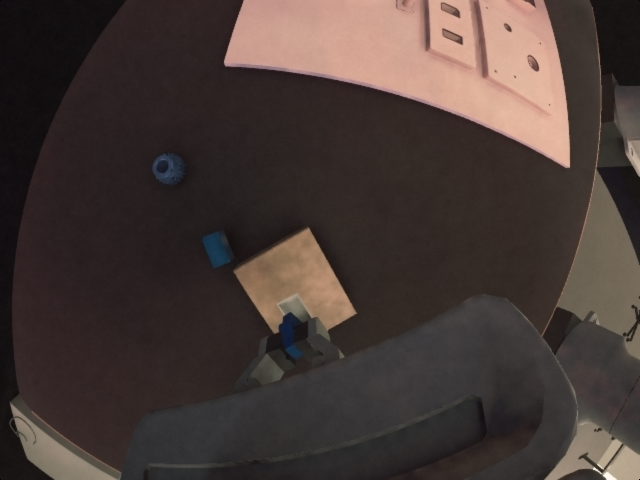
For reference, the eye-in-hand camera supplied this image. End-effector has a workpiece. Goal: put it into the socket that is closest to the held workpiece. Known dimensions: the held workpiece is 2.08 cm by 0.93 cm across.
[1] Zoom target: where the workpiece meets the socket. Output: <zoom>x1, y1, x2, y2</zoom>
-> <zoom>240, 260, 350, 370</zoom>
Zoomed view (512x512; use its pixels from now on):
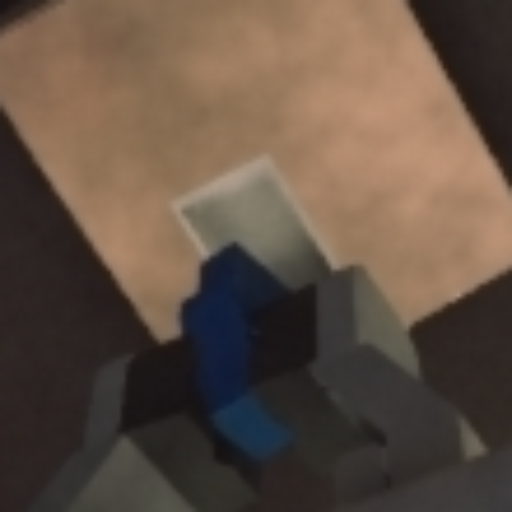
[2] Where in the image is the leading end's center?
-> [261, 290]
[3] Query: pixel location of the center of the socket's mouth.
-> [267, 256]
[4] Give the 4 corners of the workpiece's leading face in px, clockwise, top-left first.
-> [199, 263], [234, 239], [322, 316], [288, 338]
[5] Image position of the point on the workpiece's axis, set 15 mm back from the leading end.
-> [259, 364]
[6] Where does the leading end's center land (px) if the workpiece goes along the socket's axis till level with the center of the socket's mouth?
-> [254, 243]
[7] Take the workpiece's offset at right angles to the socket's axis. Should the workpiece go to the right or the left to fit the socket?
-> It should go to the right.
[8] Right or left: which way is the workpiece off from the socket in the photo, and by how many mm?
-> Left, 1.6 mm
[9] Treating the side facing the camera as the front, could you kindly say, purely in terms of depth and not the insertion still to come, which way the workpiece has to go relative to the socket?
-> Toward the back
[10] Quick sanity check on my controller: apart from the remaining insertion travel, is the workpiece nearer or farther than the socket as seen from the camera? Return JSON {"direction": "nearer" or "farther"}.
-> {"direction": "nearer"}
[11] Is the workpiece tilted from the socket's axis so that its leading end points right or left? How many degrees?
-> 7 degrees right
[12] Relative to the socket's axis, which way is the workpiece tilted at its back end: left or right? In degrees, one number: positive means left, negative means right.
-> 7
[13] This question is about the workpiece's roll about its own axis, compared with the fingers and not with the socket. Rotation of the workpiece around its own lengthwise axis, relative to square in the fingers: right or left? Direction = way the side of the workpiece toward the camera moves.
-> left
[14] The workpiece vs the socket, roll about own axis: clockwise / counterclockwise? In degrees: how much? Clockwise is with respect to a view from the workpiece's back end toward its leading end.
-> 12 degrees counterclockwise
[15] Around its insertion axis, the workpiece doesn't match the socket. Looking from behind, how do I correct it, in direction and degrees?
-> Clockwise by 12°
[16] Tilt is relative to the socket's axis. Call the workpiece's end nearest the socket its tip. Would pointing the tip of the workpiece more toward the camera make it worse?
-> Yes
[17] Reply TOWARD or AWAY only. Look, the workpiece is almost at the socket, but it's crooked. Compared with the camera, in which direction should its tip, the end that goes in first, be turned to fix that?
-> AWAY
